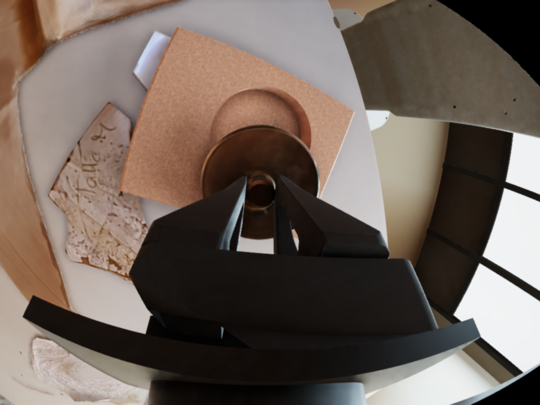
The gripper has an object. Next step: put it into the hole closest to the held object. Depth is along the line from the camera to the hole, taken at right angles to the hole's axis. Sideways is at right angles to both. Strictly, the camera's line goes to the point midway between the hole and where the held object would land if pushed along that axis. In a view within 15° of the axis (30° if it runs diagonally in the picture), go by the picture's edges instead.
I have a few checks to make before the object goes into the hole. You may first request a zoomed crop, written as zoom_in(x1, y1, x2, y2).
zoom_in(110, 40, 410, 340)
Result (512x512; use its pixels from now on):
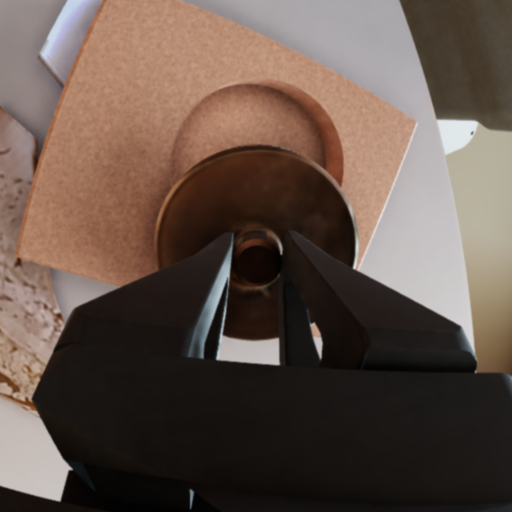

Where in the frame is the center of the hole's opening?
(262, 168)

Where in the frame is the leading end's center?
(256, 240)

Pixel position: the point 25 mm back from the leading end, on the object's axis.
(257, 262)

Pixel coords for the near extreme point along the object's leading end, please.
(171, 194)

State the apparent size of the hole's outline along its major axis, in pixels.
180 px

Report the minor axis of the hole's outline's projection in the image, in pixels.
173 px

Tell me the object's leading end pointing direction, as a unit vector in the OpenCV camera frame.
[-0.05, -0.35, 0.93]

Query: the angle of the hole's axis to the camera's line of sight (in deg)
18°

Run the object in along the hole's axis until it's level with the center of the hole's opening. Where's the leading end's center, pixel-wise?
(248, 233)

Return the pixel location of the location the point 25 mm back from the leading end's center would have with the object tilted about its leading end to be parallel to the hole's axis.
(279, 259)

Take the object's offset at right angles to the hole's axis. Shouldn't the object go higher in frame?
Yes

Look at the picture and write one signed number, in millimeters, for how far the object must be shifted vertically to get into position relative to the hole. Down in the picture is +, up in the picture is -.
-24.5 mm

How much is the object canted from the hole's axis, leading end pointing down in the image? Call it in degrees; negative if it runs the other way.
-9

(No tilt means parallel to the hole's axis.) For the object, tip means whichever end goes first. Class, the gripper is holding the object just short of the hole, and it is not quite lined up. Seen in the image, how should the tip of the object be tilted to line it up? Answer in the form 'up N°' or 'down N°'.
down 9°

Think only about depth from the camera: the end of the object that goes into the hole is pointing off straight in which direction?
Away from the camera
